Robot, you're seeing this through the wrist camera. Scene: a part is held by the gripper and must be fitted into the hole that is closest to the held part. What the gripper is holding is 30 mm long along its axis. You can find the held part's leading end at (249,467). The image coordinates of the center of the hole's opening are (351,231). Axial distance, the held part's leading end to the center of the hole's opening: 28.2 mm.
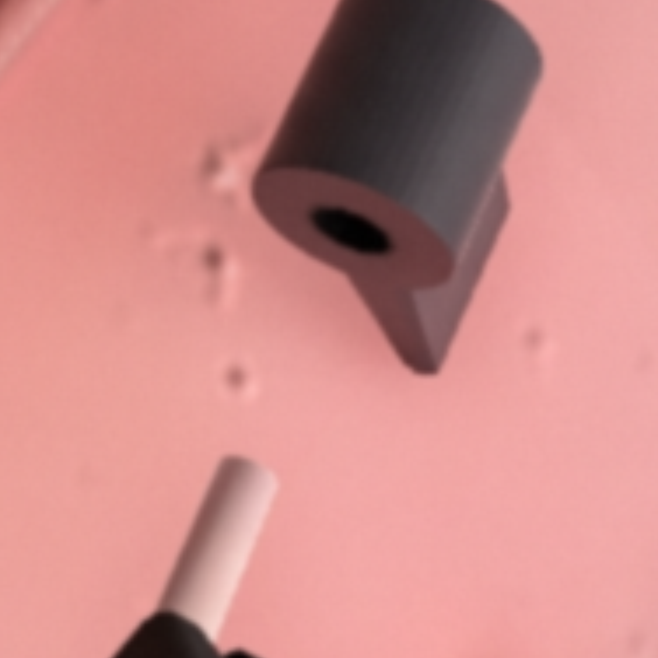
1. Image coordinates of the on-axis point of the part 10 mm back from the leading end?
(201,583)

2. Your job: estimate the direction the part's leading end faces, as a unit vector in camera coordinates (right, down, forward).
[0.38, -0.88, 0.28]

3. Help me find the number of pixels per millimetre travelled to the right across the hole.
11.1

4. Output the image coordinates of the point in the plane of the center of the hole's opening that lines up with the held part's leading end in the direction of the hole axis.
(389,165)

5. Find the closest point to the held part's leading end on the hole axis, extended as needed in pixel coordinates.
(224,506)

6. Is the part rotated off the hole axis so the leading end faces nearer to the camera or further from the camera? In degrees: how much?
2° further

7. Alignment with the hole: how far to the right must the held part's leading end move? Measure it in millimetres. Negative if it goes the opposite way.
-0.6

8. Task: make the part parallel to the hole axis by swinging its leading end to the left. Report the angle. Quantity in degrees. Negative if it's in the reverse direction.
-2

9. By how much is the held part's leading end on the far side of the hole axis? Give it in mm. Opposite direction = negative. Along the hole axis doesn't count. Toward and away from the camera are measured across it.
-15.6

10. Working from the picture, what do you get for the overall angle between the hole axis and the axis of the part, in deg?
3
